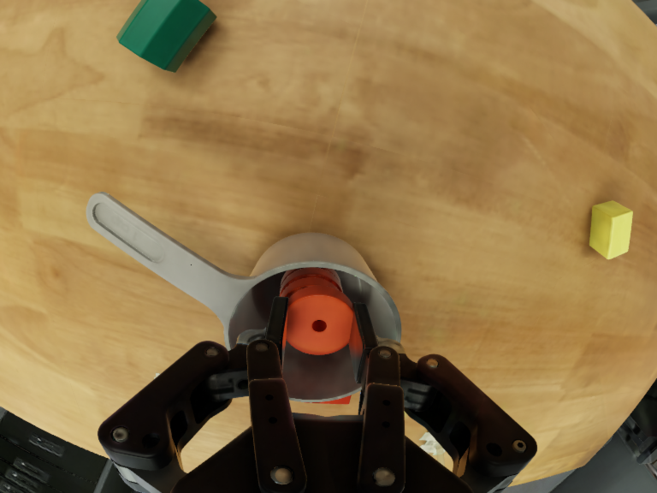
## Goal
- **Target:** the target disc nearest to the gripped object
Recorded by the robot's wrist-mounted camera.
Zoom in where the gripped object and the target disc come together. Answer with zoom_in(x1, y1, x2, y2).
zoom_in(230, 230, 390, 390)
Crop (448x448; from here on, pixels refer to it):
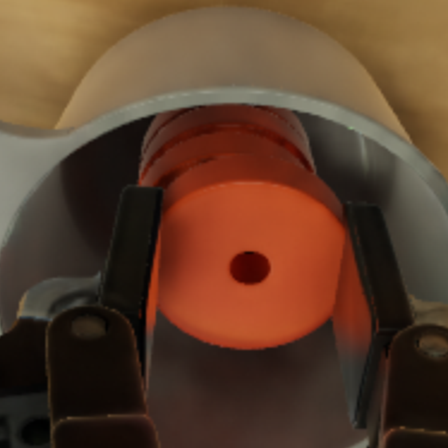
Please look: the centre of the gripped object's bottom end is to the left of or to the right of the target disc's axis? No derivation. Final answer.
right
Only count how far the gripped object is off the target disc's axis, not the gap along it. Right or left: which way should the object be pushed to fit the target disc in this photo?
It should be pushed to the left.
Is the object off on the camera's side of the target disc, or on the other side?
the camera's side
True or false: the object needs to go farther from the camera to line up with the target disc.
True
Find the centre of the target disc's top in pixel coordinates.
(228, 238)
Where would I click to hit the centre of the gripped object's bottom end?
(248, 239)
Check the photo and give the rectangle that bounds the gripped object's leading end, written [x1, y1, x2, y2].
[147, 152, 348, 317]
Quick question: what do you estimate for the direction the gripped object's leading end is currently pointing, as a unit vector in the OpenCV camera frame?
[-0.04, -0.38, 0.92]
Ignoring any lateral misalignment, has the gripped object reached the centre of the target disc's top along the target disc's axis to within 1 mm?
no
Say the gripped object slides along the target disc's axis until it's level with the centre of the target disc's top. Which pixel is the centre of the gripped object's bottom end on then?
(246, 218)
